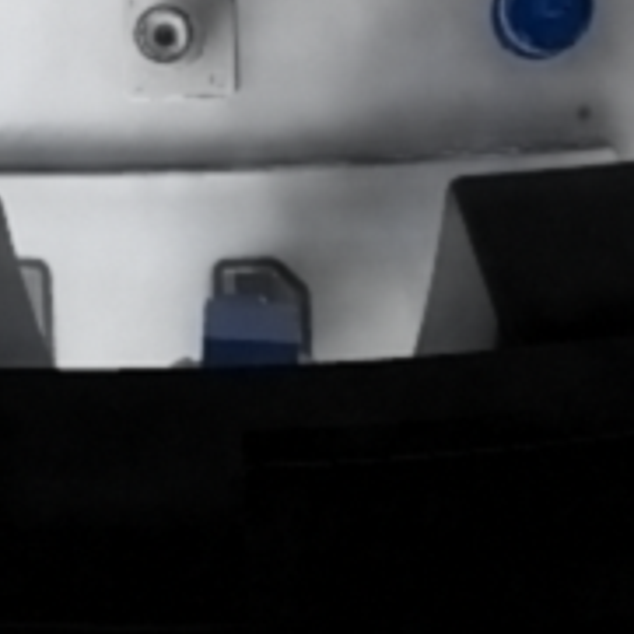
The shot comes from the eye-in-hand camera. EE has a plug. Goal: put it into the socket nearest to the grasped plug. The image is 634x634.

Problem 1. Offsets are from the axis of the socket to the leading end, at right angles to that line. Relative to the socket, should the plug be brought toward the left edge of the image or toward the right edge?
It should be brought toward the right edge.
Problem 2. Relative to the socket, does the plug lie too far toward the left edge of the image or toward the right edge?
It lies too far toward the left edge.
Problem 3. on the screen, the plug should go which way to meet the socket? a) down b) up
b
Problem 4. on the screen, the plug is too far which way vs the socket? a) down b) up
a
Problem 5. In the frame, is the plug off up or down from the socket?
down
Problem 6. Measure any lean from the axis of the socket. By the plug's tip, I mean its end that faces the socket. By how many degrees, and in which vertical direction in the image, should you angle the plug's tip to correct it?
10° down
